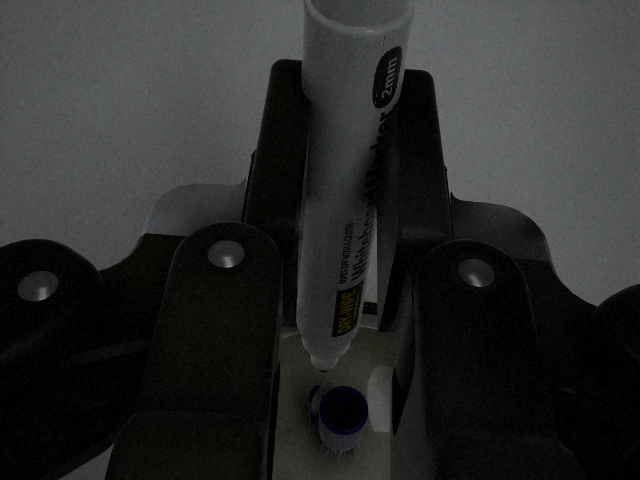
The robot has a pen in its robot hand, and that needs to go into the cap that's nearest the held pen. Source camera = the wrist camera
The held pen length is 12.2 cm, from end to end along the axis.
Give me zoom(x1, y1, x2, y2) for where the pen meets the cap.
zoom(250, 310, 390, 450)
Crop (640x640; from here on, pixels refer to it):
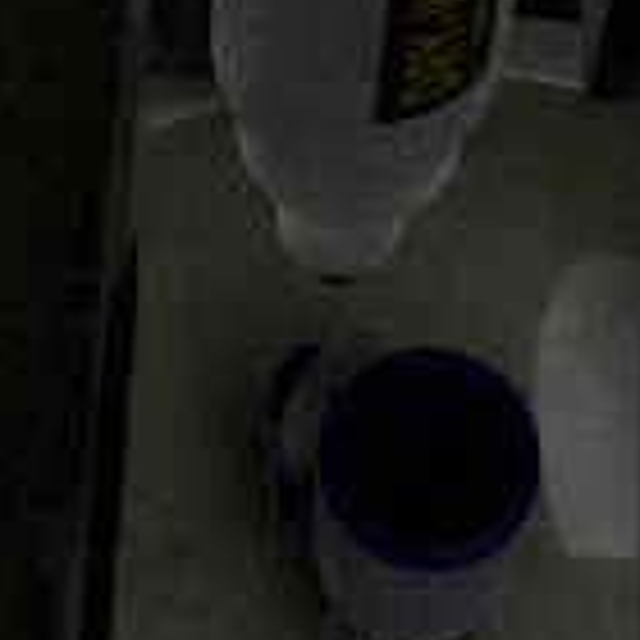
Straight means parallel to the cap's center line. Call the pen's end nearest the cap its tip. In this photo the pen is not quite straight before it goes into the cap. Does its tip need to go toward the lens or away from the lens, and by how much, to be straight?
Away from the lens, 4°
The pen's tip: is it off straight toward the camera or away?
Toward, by 4°.
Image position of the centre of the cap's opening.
(429, 455)
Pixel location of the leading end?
(335, 273)
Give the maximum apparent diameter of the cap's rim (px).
192 px
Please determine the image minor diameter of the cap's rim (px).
185 px
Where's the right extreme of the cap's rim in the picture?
(524, 468)
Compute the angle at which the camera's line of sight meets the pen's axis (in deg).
24 deg
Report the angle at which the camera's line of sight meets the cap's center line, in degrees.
17 deg
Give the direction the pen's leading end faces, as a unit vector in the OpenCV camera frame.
[-0.04, 0.58, 0.81]
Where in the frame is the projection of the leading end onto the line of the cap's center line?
(458, 290)
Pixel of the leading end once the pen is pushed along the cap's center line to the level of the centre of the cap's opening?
(323, 441)
